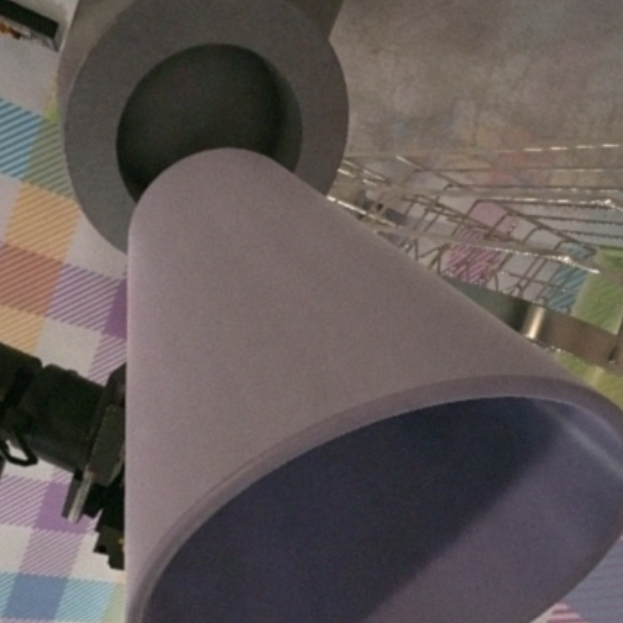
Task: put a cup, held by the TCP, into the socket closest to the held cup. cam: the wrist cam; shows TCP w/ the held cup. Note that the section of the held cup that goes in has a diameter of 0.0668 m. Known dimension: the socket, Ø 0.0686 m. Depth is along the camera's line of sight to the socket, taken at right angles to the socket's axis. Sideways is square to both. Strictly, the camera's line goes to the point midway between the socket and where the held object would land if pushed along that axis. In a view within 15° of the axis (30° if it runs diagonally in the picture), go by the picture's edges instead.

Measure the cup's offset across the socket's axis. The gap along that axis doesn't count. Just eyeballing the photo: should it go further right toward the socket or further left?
It should go further right.
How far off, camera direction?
13.2 mm too far from the camera.
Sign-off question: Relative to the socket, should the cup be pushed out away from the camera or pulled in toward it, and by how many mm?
In toward the camera, 13.2 mm
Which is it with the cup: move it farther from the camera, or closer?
Move it closer to the camera, 13.2 mm.
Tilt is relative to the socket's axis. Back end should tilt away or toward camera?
away
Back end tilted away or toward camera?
toward
